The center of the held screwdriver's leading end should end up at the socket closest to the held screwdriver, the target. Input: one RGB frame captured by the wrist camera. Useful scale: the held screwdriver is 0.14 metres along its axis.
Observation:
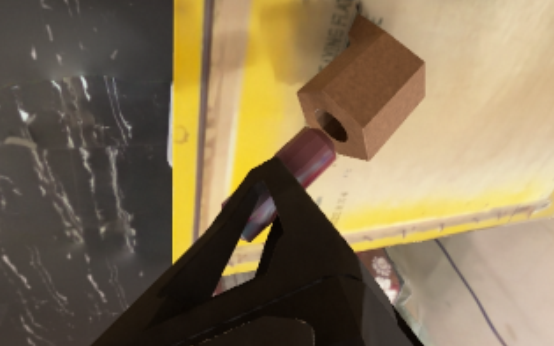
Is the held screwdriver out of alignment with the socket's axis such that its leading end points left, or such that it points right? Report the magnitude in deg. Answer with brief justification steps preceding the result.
Leading end at (325, 138)
30 mm back along its center line: (277, 183)
If it were straight, that would be at (279, 184)
The difference has a component of 2.3 px left
At about 2.37 px/mm, that's 2.3 / 2.37 = 1.0 mm
Its tail end leans asin(1.0 / 30) = 2° that way, so its leading end points right
=> 2° right
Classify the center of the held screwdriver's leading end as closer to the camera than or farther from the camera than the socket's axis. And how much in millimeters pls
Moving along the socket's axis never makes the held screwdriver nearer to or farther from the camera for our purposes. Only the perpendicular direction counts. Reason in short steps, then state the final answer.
Leading end at (325, 138), socket at (330, 125)
Gap along the axis ≈ 9.4 mm
Pushed straight in, it lands at (338, 125)
Its miss has a component of 6.1 px closer to the camera
Scale that way ≈ 0.84 px/mm
Offset = 6.1 / 0.84 = 7.3 mm
=> 7.3 mm closer
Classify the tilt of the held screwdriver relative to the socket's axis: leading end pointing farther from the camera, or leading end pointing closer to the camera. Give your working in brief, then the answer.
If it were straight, the held screwdriver would be seen about 69° from end-on
It's seen about 77° from end-on
Its tail end leans 77 - 69 = 8° farther from the camera, so its leading end points closer to the camera
=> closer
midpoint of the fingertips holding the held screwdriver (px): (279, 182)
